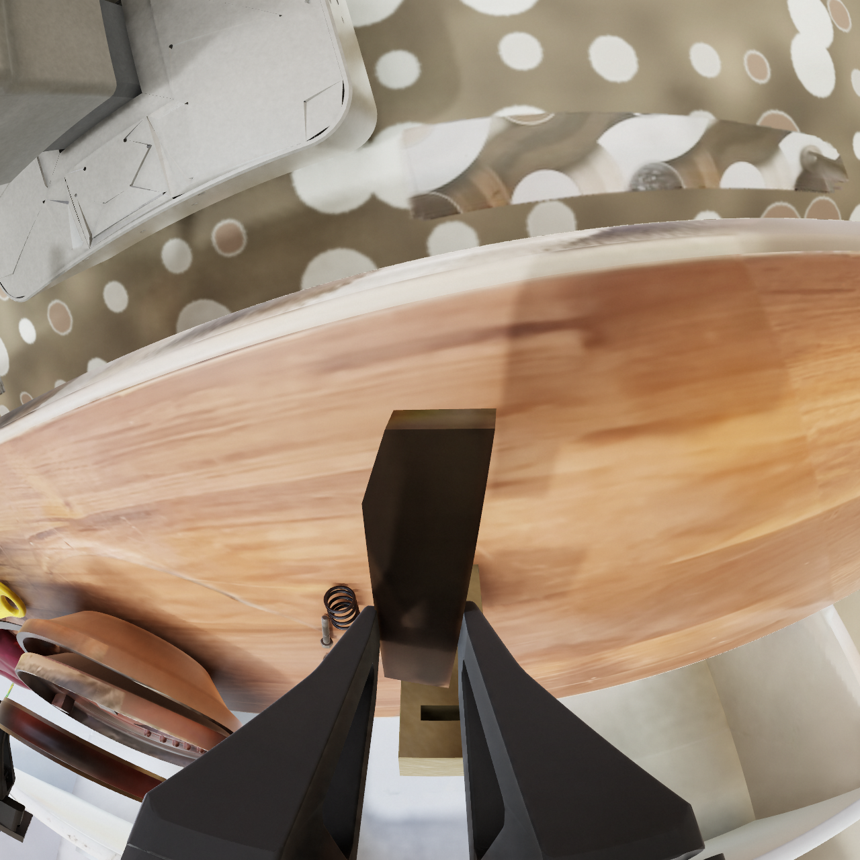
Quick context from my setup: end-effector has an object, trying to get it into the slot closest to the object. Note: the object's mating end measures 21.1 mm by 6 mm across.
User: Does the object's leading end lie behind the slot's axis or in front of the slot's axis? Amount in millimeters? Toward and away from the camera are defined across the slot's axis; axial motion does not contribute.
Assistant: 0 mm
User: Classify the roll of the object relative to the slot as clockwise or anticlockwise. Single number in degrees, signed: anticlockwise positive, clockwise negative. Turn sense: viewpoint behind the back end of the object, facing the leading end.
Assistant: -9
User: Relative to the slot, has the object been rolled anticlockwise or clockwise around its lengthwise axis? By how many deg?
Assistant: 9° clockwise
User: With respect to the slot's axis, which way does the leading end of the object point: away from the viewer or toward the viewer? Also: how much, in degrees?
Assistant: 1° toward
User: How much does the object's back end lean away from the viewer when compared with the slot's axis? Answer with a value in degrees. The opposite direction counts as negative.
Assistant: 1
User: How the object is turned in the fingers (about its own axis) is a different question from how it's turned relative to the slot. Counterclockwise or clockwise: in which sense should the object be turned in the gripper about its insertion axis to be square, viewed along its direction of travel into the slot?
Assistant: Counterclockwise
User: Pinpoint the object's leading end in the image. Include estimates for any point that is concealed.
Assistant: (418, 675)
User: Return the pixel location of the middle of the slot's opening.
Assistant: (449, 713)
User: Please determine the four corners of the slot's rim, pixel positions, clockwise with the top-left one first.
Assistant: (420, 705), (476, 704), (477, 720), (420, 720)
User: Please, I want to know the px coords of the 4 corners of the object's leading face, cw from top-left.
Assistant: (388, 662), (451, 672), (448, 688), (384, 677)
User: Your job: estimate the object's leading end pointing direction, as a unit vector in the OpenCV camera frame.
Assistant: [-0.04, 0.83, 0.56]
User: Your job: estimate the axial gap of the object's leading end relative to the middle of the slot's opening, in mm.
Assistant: 34
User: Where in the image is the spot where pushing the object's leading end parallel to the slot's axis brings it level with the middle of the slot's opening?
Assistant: (416, 707)
